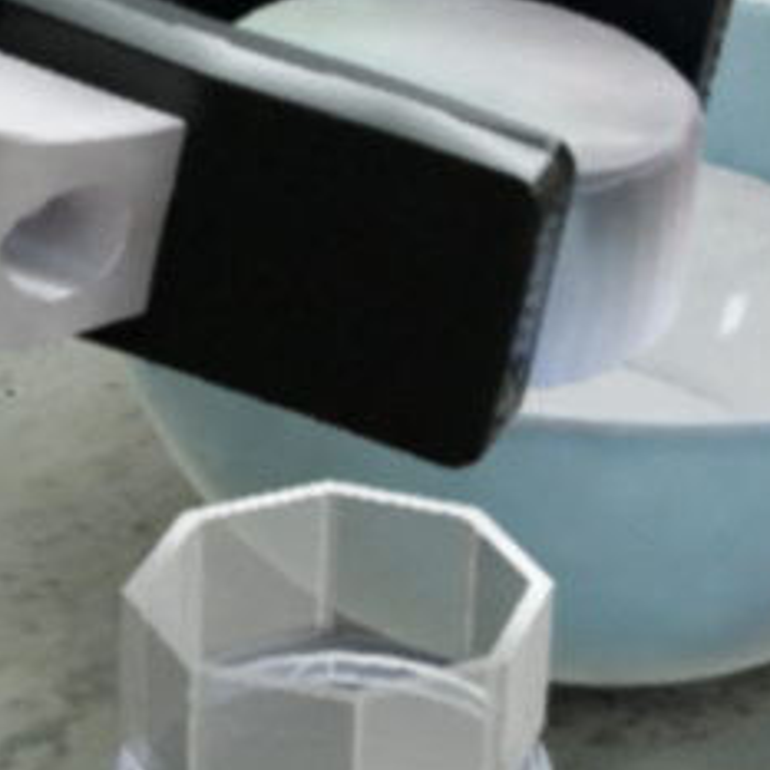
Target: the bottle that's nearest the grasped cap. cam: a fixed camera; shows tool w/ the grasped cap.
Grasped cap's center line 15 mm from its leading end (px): (457, 79)

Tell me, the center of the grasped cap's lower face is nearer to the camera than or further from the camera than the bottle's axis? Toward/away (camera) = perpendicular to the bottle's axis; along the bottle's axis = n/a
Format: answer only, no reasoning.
Further

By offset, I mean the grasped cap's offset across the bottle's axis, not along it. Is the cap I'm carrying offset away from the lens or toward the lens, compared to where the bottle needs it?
It's offset away from the lens.

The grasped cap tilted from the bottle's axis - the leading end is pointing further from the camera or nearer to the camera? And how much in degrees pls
Further, 1 degree
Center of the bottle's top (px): (342, 586)
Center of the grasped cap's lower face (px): (435, 275)
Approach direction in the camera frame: [-0.13, 0.88, 0.45]

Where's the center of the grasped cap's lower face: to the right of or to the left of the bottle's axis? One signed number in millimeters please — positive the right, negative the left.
5.4
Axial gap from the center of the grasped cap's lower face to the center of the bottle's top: 17.1 mm
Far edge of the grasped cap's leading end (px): (438, 169)
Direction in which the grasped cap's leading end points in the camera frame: [-0.18, 0.87, 0.46]

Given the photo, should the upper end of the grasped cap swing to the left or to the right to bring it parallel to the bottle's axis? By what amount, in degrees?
Left, 3 degrees

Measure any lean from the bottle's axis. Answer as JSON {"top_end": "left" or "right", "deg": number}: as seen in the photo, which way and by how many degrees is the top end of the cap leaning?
{"top_end": "right", "deg": 3}
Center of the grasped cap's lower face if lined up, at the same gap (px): (350, 363)
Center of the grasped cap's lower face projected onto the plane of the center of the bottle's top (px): (425, 489)
